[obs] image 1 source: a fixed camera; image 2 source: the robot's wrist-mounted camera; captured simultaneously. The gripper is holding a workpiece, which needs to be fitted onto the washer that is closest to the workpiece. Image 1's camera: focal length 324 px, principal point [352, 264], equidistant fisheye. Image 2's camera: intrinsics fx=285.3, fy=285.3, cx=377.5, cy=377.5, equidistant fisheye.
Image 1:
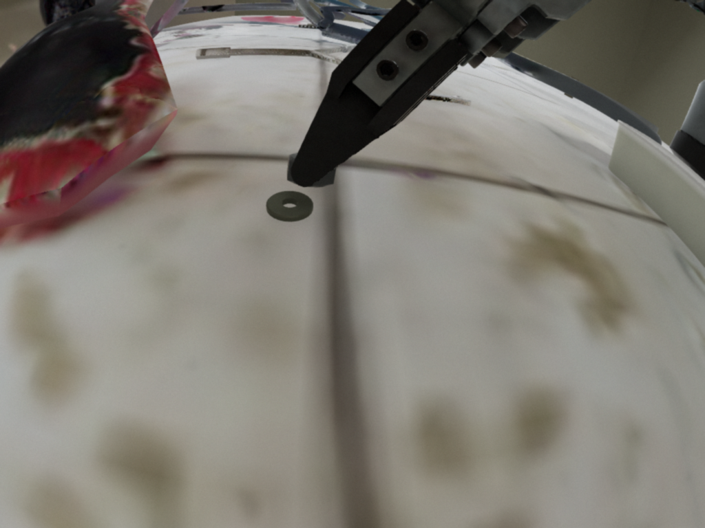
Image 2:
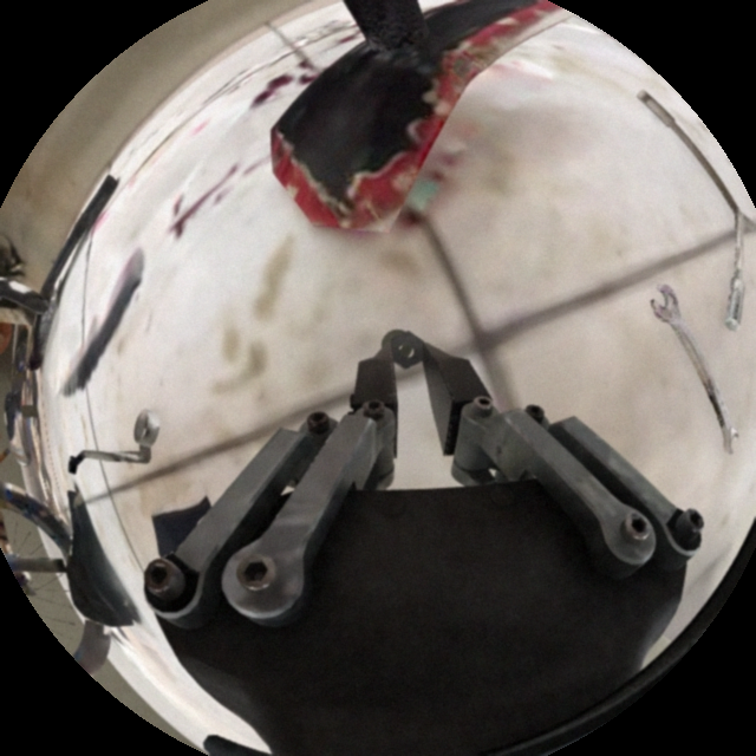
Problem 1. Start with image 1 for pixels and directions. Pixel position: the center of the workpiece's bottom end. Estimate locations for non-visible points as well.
[309, 180]
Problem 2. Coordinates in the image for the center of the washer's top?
[289, 202]
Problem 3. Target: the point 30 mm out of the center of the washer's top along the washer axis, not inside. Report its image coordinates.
[293, 117]
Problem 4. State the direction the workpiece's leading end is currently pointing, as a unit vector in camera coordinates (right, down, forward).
[-0.17, 0.84, 0.51]
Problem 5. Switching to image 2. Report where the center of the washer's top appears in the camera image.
[396, 344]
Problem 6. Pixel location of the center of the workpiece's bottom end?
[405, 351]
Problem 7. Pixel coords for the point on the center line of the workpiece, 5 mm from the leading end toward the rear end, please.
[406, 350]
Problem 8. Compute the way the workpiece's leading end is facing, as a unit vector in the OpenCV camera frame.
[0.01, 0.05, 1.00]
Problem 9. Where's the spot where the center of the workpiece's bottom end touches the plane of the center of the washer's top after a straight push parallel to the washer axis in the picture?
[407, 353]
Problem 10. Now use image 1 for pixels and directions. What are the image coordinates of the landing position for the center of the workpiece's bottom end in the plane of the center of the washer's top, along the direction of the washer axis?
[307, 197]
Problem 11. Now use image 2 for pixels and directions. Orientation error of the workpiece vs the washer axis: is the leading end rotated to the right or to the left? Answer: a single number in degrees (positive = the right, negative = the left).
-12.9
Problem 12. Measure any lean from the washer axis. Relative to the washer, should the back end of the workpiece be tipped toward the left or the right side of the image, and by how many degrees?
Toward the left side, 12.9 degrees
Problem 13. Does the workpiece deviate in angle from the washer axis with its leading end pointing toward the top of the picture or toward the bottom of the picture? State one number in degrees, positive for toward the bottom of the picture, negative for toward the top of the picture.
1.7
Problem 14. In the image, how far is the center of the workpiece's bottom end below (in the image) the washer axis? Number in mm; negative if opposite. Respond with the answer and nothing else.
4.3
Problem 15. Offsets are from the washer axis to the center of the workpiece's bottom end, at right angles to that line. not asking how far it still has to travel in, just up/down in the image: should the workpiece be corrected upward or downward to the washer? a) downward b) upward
b
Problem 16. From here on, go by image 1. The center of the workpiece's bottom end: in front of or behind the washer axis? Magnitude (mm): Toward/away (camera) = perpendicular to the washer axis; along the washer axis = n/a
Behind, 3.5 mm
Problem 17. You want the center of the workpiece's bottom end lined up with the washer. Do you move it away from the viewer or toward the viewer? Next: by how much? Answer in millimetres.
Toward, 3.5 mm
